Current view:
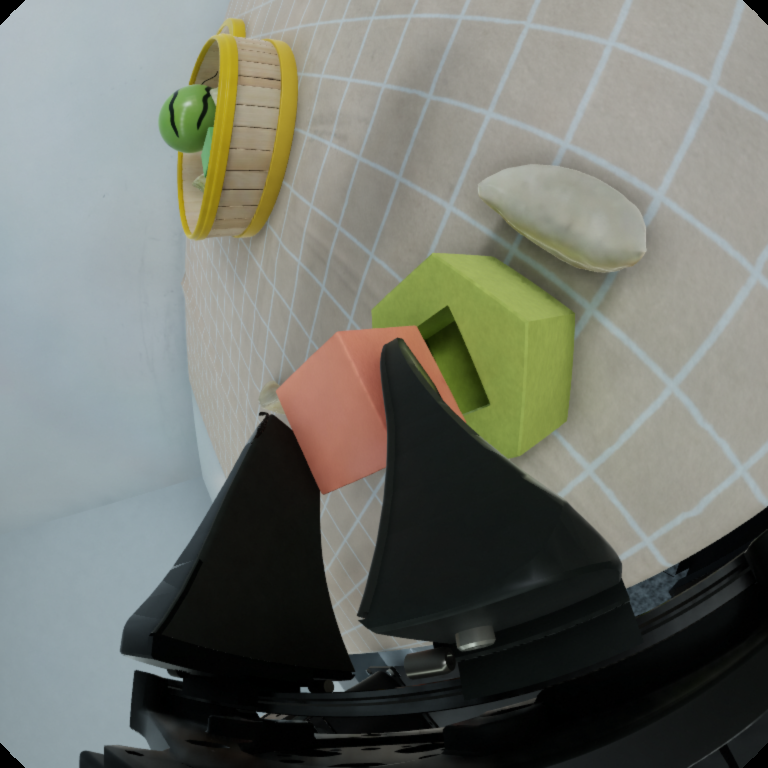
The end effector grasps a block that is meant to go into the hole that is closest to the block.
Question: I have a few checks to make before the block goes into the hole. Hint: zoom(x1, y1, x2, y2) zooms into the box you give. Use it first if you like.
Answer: zoom(250, 240, 550, 540)
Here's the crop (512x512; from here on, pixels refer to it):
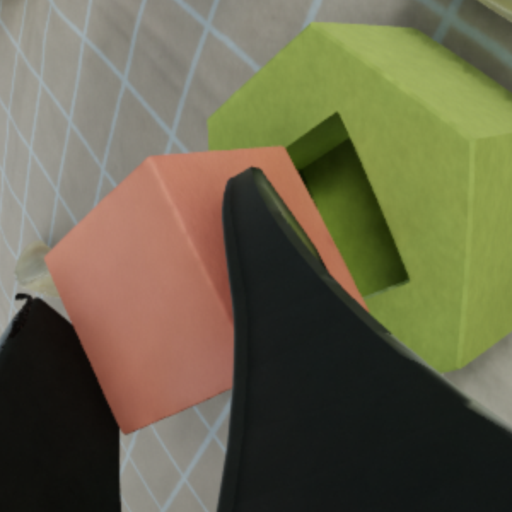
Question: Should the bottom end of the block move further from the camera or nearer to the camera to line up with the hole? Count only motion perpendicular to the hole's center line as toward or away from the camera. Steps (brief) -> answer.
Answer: Leading end at [263, 266], hole at [316, 225]
Gap along the axis ≈ 14.5 mm
Pushed straight in, it lands at [314, 250]
Its miss has a component of 9.1 px further from the camera
Scale that way ≈ 3.33 px/mm
Offset = 9.1 / 3.33 = 2.7 mm
Answer: Nearer
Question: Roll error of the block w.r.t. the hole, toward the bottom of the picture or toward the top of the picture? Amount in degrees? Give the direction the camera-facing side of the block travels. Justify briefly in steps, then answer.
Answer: Across its leading end, its midline runs from [224, 189] to [303, 346]
Matched to the hole, that would run from [229, 186] to [297, 349]
So it's rolled about 5° toward the top of the picture
Answer: 5° up
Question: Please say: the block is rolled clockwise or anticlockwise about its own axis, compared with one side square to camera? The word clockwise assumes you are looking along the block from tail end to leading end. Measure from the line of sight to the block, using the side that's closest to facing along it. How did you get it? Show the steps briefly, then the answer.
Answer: Across its leading end, its midline runs from [224, 189] to [303, 346]
Square to the camera, that would run from [235, 182] to [290, 351]
So it's rolled about 11° anticlockwise
Answer: Anticlockwise
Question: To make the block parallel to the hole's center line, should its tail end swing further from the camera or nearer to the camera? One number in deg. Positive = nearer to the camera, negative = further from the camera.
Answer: -13
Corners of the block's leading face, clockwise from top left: [173, 229], [284, 143], [372, 313], [244, 374]
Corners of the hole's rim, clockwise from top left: [239, 181], [337, 109], [411, 282], [296, 325]
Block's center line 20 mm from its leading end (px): [194, 289]
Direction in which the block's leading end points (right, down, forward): [0.63, -0.17, 0.76]
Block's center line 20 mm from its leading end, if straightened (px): [179, 293]
